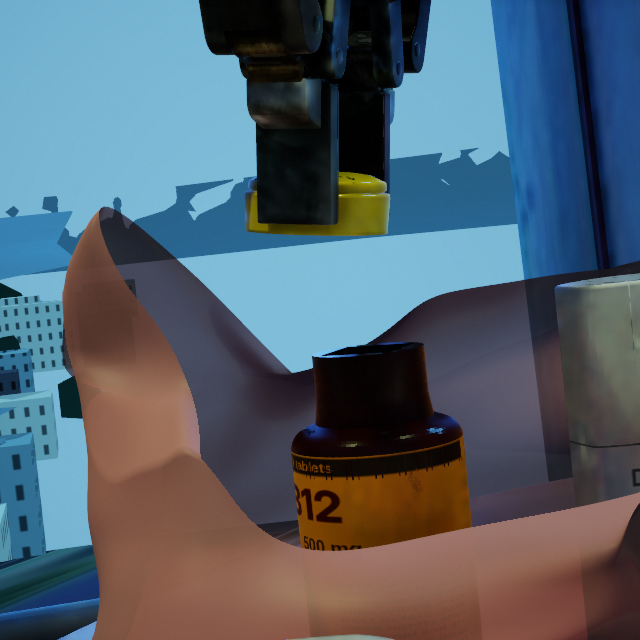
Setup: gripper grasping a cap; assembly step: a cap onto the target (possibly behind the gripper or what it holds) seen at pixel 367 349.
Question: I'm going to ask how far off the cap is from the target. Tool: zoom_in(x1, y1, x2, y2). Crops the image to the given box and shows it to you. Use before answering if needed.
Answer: zoom_in(170, 110, 490, 430)
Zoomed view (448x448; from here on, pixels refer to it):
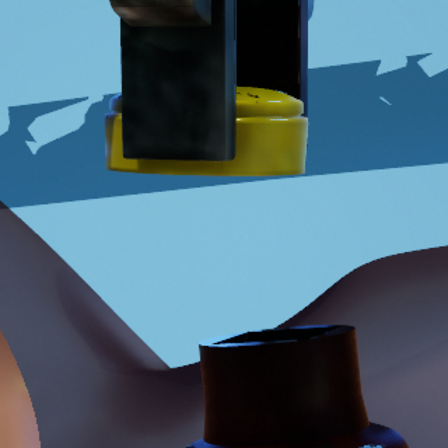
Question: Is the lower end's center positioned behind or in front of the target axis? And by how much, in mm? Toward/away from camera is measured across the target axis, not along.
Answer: Unclear from this view: probably between 0.0 mm and 12.0 mm behind. A closer look or another angle would help.
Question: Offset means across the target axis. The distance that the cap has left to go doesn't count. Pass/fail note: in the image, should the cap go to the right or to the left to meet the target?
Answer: To the right
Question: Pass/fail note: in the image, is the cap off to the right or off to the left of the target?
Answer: Off to the left
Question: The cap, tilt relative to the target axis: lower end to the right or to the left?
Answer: left
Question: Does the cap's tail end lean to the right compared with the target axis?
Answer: yes
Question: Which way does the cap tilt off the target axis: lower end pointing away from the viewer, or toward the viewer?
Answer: away
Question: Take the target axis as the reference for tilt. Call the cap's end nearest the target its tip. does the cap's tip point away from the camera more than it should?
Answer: yes
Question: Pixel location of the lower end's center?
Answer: (205, 170)
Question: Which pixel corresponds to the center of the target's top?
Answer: (276, 335)
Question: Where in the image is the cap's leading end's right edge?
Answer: (304, 172)
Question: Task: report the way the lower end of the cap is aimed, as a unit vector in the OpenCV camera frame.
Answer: [-0.02, 0.99, 0.11]
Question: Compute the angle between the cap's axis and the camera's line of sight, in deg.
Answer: 87
